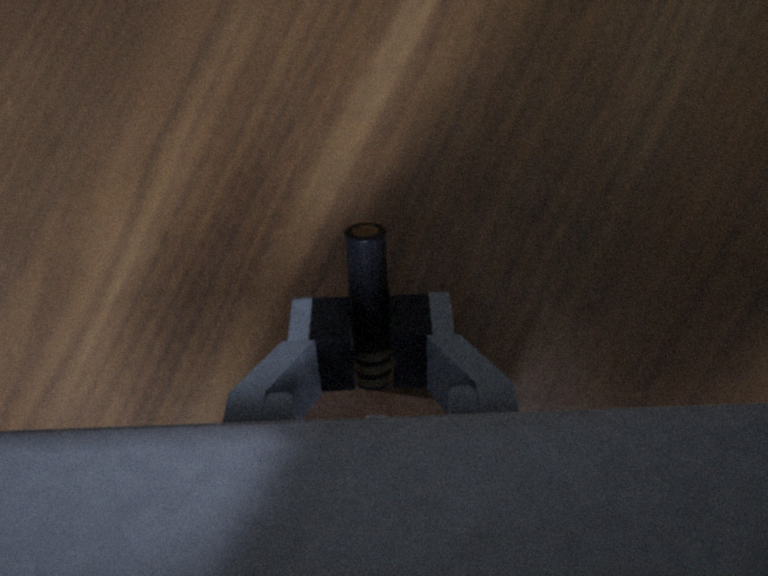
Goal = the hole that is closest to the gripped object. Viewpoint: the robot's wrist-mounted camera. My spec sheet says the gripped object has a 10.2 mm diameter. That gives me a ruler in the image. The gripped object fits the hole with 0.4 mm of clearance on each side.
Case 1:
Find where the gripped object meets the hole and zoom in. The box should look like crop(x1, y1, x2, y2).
crop(260, 270, 500, 510)
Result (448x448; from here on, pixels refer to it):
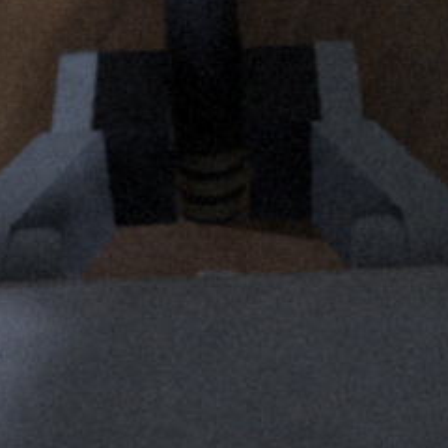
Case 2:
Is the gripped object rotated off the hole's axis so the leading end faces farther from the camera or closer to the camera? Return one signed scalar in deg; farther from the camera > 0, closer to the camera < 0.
8
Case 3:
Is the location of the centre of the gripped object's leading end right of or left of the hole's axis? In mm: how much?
right, 2.8 mm
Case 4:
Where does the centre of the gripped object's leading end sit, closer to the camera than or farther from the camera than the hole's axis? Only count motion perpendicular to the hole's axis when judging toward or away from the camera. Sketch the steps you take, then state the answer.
Leading end at (212, 210), hole at (209, 291)
Gap along the axis ≈ 8.6 mm
Pushed straight in, it lands at (223, 261)
Its miss has a component of 26.2 px farther from the camera
Scale that way ≈ 3.71 px/mm
Offset = 26.2 / 3.71 = 7.1 mm
Answer: farther
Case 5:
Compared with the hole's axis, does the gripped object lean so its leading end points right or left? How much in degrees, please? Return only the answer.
left, 7°
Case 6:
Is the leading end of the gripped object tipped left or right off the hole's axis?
left
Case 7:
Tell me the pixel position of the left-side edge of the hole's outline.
(171, 300)
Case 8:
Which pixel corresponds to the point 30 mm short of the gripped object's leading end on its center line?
(202, 26)
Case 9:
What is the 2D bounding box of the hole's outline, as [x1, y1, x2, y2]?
[171, 269, 248, 314]
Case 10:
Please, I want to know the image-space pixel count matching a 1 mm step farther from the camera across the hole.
3.8
